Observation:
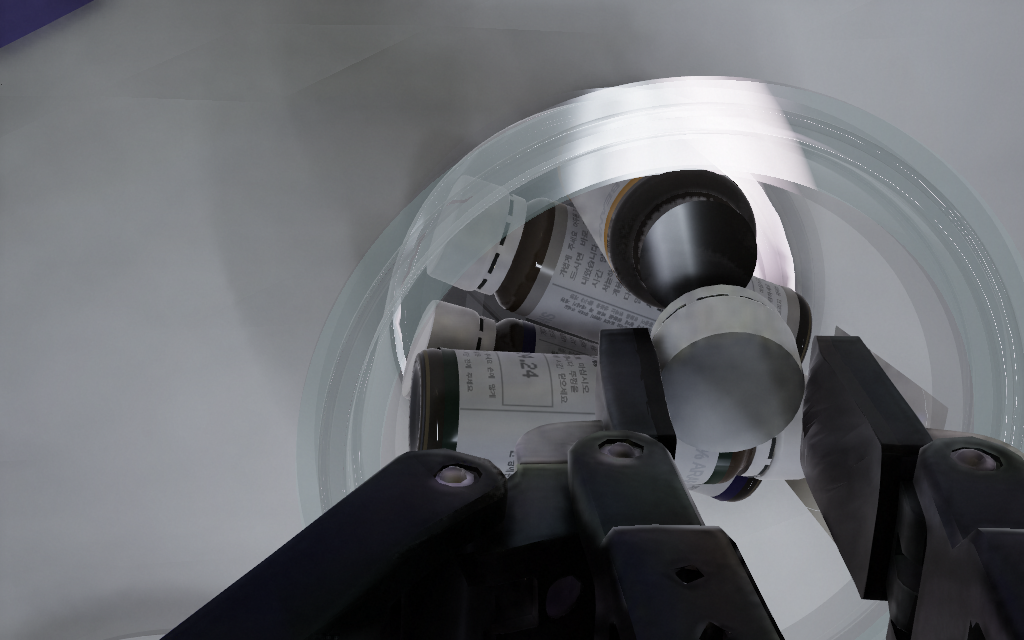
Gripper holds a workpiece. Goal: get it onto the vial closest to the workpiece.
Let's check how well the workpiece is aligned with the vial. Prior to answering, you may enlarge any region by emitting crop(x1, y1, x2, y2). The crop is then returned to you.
crop(470, 50, 950, 530)
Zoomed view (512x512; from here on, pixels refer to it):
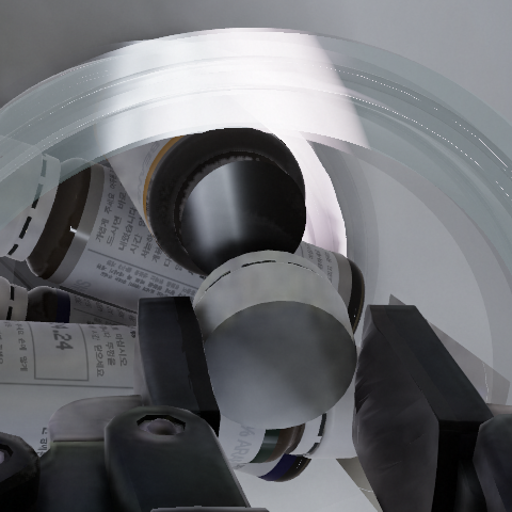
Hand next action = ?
Tilt the workpiece's back end 7.1° right and 10.8° up in the image, pivoting on its leading end. Shift the workpiece 2.2 mm left and 11.8 mm up in the image. Then push it straight on.
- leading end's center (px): [263, 312]
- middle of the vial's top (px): [244, 222]
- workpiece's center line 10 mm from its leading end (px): [273, 353]
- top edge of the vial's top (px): [247, 159]
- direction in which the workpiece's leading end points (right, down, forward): [0.02, -0.52, 0.85]
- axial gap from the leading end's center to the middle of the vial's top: 5.1 mm
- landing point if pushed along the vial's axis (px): [254, 299]
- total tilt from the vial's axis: 13.0°
